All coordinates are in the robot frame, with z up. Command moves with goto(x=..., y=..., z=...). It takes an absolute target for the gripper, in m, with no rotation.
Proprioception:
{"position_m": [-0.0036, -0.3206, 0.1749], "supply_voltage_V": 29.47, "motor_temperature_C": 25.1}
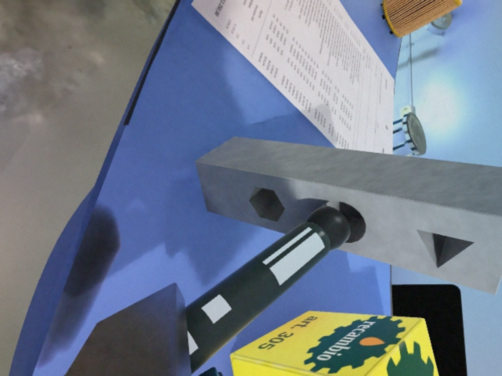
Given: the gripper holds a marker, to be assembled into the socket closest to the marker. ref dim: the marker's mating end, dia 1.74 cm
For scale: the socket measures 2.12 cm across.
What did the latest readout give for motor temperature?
25.1 C
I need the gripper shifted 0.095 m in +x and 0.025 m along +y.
goto(x=0.0914, y=-0.2956, z=0.1749)
